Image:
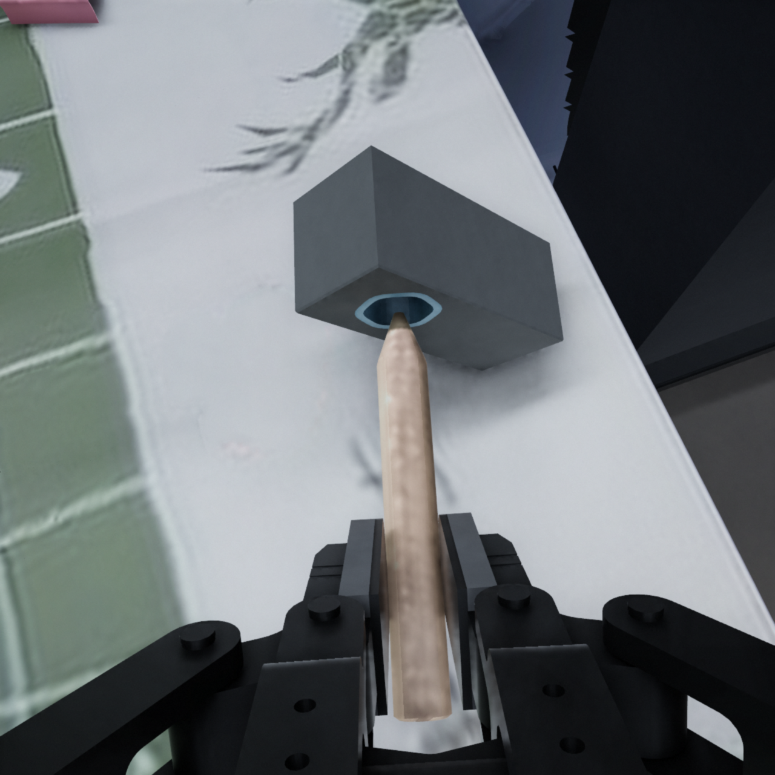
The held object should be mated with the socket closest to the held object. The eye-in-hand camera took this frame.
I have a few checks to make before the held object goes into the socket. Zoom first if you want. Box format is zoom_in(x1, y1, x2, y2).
zoom_in(300, 230, 530, 460)
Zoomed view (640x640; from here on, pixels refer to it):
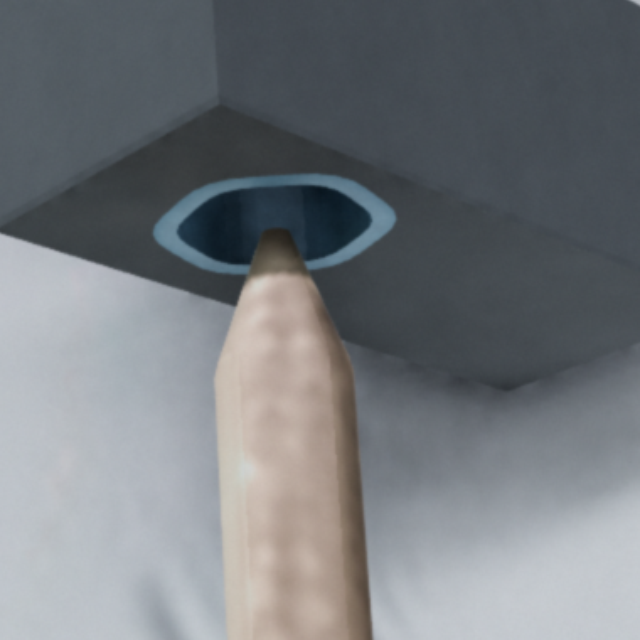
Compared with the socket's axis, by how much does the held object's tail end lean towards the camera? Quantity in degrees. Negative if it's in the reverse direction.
0
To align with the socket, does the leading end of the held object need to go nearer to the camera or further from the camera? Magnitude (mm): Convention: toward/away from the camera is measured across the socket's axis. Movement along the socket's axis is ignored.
3 mm further
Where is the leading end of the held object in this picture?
[275, 234]
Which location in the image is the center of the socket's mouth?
[274, 226]
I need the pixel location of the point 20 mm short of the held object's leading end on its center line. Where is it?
[288, 449]
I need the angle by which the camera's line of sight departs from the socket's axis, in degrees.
65
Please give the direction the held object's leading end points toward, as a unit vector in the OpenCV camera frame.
[-0.05, -0.95, 0.32]
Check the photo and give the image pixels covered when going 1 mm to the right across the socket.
11.2
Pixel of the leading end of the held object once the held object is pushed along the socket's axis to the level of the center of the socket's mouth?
[274, 213]
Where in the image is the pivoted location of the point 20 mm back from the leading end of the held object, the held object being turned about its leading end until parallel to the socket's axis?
[290, 449]
